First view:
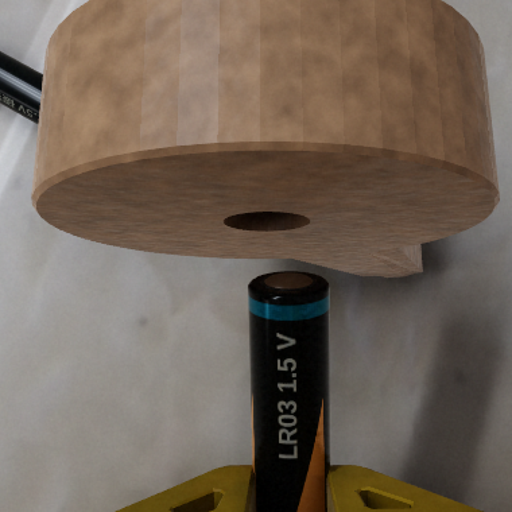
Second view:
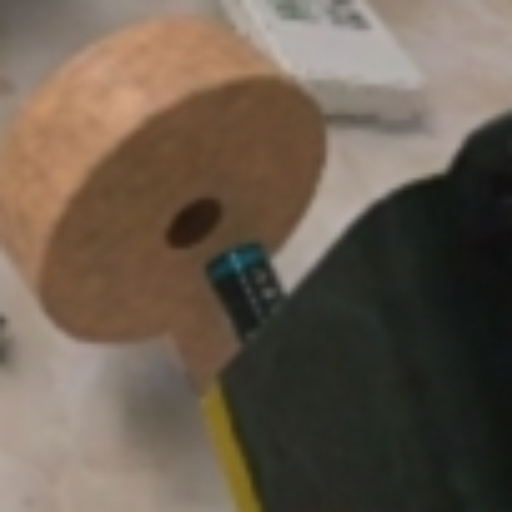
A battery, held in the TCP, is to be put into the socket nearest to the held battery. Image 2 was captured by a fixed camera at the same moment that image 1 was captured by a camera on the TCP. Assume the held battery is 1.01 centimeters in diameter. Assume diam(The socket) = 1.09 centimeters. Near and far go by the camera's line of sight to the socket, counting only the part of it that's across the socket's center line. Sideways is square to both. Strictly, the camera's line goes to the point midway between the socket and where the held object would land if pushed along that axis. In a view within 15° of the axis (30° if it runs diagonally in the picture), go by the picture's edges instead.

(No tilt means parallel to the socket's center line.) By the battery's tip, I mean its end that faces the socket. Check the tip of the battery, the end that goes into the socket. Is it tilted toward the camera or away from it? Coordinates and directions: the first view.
Toward the camera
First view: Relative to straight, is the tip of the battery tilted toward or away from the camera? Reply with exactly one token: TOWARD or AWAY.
TOWARD
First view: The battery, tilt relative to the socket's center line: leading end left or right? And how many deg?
0°
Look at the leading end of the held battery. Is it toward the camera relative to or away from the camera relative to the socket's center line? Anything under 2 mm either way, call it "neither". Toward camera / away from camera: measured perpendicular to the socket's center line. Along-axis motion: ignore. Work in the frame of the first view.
neither
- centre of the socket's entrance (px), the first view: [266, 222]
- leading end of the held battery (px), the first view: [288, 278]
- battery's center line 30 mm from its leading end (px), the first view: [291, 498]
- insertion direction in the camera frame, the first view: [-0.01, -0.96, 0.27]
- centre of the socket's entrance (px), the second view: [194, 223]
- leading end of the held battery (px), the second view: [231, 252]
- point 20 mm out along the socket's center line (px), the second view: [270, 307]
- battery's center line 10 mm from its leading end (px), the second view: [257, 309]
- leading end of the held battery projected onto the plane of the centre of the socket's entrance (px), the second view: [206, 224]
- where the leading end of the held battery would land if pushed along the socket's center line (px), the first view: [287, 223]
